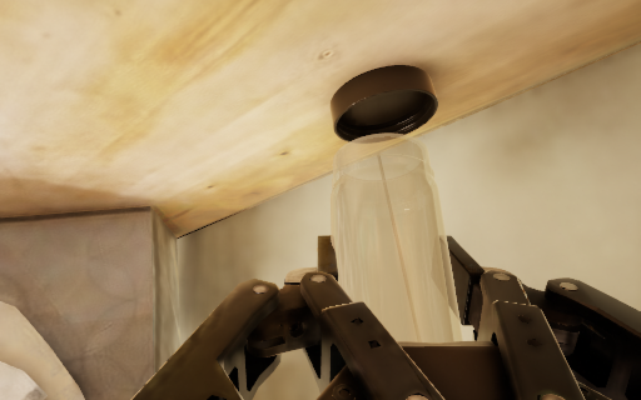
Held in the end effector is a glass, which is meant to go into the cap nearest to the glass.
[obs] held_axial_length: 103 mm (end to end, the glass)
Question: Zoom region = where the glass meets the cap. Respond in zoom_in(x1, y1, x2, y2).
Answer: zoom_in(230, 0, 630, 400)
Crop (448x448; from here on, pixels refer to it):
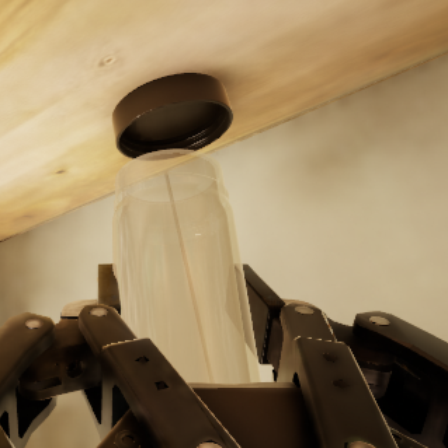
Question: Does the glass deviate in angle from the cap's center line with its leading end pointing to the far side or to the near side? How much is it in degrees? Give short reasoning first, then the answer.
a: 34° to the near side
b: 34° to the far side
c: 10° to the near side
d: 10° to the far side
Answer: If it were straight, the glass would be seen about 69° from end-on
It's seen about 59° from end-on
Its tail end leans 69 - 59 = 10° to the near side, so its leading end points to the far side
Final answer: d
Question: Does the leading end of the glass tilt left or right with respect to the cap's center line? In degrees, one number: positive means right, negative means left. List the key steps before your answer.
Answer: Leading end at (167, 179)
50 mm back along its center line: (178, 296)
If it were straight, that would be at (194, 298)
The difference has a component of 14.3 px left
At about 2.69 px/mm, that's 14.3 / 2.69 = 5.3 mm
Its tail end leans asin(5.3 / 50) = 6° that way, so its leading end points right
Final answer: 6
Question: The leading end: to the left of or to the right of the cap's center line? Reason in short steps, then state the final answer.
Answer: Leading end at (167, 179), cap at (173, 134)
Gap along the axis ≈ 19.8 mm
Pushed straight in, it lands at (158, 138)
Its miss has a component of 15.6 px left
Scale that way ≈ 2.36 px/mm
Offset = 15.6 / 2.36 = 6.6 mm
Final answer: left
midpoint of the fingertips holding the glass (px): (169, 283)
